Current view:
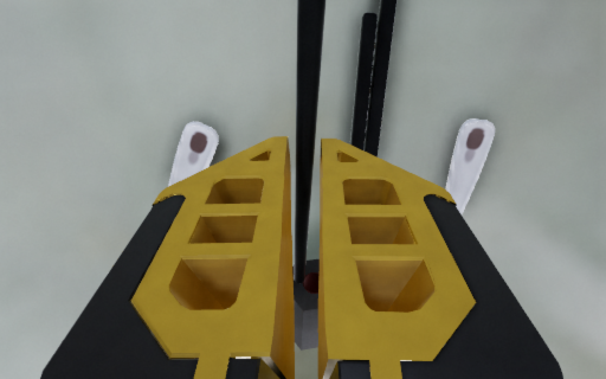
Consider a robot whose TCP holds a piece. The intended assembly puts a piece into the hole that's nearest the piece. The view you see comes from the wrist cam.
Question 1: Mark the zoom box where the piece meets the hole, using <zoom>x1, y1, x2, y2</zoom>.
<zoom>240, 210, 360, 330</zoom>
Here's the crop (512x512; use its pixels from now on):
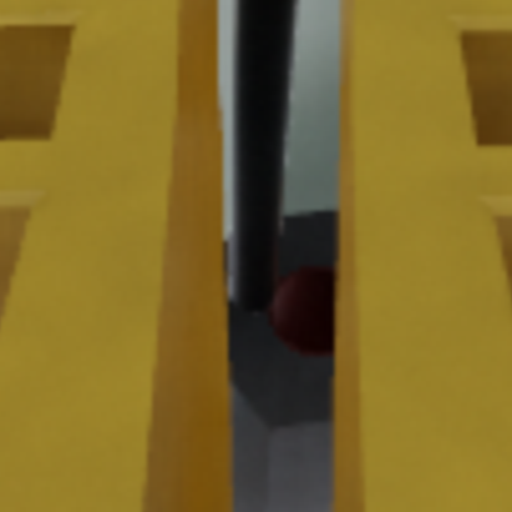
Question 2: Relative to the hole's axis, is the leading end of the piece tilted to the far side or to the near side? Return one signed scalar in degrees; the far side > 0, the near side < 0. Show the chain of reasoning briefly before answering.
If it were straight, the piece would be seen about 29° from end-on
It's seen about 36° from end-on
Its back end leans 36 - 29 = 7° to the far side, so its leading end points to the near side
So: -7
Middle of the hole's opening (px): (318, 310)
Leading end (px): (253, 300)
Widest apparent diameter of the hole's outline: 92 px
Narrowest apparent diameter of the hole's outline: 82 px
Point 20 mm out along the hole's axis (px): (330, 196)
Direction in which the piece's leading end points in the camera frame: [-0.03, 0.77, 0.63]
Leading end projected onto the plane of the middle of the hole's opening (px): (252, 307)
